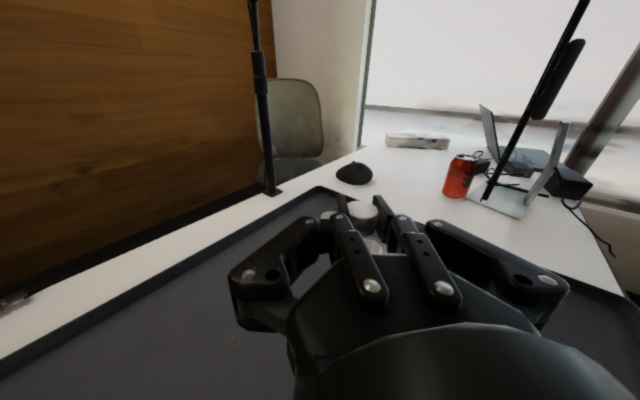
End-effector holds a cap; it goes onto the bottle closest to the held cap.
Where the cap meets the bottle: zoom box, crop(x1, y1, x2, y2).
crop(310, 180, 410, 280)
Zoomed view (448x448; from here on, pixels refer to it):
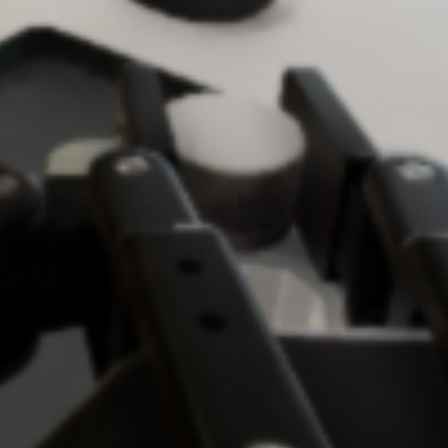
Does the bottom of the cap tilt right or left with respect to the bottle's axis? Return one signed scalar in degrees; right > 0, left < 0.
-1
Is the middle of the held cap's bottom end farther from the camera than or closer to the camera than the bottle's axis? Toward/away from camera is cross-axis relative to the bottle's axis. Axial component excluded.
farther
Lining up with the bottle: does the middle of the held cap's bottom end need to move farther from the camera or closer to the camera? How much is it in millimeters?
closer, 12 mm
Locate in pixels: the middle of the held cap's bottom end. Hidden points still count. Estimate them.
(218, 205)
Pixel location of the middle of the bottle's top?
(263, 305)
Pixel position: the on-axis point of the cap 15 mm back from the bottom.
(229, 135)
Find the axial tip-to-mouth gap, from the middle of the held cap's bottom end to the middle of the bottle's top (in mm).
10 mm
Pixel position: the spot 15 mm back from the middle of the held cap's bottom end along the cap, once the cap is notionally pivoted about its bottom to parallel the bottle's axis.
(227, 135)
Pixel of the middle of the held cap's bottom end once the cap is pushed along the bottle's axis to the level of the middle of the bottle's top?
(212, 250)
